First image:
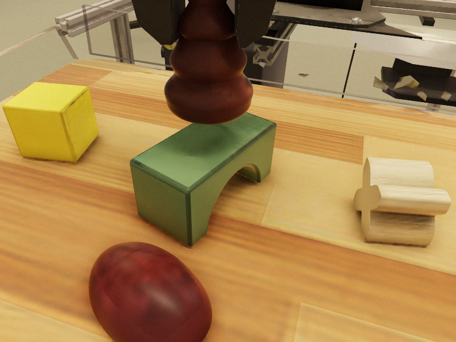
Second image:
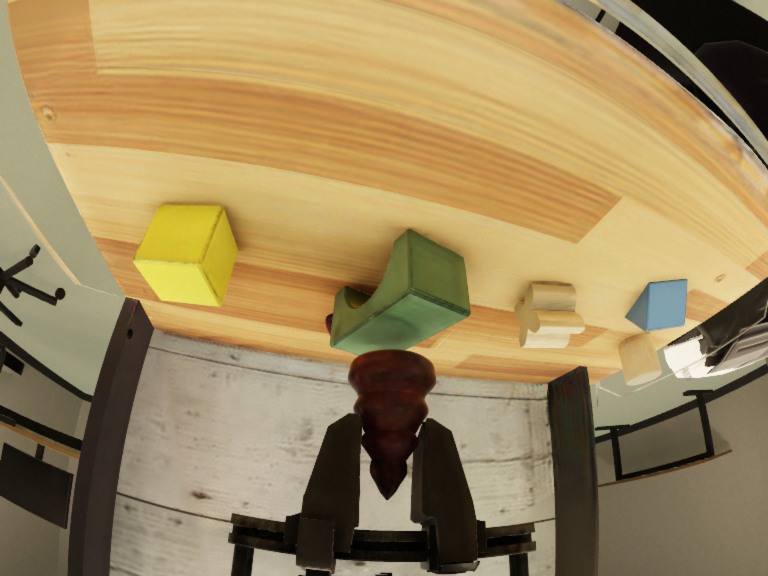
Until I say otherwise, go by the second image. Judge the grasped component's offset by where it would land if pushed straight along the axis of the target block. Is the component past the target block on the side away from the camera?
No
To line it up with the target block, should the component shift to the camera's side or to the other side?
the other side
